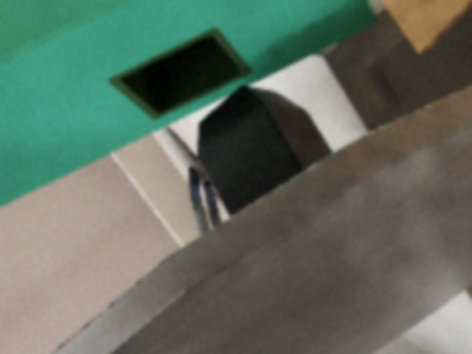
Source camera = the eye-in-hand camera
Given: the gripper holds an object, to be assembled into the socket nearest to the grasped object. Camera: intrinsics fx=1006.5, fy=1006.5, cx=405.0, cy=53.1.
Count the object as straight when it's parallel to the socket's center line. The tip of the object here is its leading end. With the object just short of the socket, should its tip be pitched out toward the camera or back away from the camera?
Back away from the camera

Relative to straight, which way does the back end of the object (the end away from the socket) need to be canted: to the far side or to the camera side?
Camera side

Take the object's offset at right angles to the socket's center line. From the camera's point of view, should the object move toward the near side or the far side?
Toward the near side.

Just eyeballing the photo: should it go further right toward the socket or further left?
It should go further left.

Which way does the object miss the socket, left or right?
right

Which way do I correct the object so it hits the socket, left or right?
left

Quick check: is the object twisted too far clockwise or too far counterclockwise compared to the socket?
counterclockwise

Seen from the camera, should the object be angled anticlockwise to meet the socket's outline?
No

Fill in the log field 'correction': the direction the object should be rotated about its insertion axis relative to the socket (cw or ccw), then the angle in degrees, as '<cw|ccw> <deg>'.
cw 19

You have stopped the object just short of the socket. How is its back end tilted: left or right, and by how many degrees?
Right, 8°

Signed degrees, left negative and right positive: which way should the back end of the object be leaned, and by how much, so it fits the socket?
-8°

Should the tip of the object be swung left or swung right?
It should be swung right.
